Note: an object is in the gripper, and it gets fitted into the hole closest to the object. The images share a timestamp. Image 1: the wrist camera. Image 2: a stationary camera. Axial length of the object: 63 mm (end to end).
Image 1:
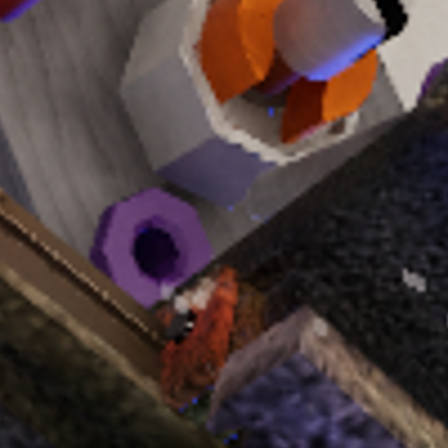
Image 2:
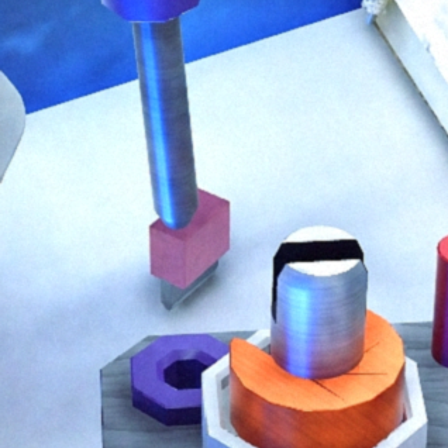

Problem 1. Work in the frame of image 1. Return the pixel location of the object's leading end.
(255, 204)
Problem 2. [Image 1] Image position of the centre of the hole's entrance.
(159, 250)
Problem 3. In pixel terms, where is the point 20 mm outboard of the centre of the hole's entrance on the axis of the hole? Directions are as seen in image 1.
(234, 209)
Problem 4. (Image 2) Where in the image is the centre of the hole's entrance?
(187, 369)
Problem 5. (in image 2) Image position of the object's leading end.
(178, 222)
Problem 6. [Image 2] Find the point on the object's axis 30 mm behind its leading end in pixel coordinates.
(160, 63)
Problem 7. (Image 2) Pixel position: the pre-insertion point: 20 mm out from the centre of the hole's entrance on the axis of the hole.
(185, 271)
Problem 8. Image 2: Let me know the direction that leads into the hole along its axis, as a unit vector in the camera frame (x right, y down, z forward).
[-0.05, 0.80, 0.59]
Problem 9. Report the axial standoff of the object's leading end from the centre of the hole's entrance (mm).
27.9 mm
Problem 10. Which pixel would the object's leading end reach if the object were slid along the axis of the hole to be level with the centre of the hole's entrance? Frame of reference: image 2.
(181, 359)
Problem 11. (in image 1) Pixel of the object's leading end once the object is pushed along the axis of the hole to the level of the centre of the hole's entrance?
(149, 262)
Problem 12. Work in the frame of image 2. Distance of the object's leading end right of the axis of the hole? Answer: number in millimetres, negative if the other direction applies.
-0.9
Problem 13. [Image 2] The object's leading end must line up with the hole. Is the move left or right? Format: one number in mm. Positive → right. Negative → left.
0.9
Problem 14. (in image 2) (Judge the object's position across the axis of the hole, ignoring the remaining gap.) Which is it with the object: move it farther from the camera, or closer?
Move it closer to the camera, 2.4 mm.
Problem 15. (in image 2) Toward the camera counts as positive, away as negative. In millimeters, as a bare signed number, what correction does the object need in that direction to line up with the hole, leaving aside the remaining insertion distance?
2.4
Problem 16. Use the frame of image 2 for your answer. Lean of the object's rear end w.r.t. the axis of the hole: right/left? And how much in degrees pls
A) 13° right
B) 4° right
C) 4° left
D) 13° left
C
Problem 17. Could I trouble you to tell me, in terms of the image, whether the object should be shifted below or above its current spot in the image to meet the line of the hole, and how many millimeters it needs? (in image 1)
Above, 0.7 mm
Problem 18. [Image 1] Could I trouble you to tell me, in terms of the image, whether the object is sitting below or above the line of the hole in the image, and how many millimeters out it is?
Below, 0.7 mm
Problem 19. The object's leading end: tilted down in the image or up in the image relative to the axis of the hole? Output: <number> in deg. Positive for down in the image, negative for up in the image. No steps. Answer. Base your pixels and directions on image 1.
-4
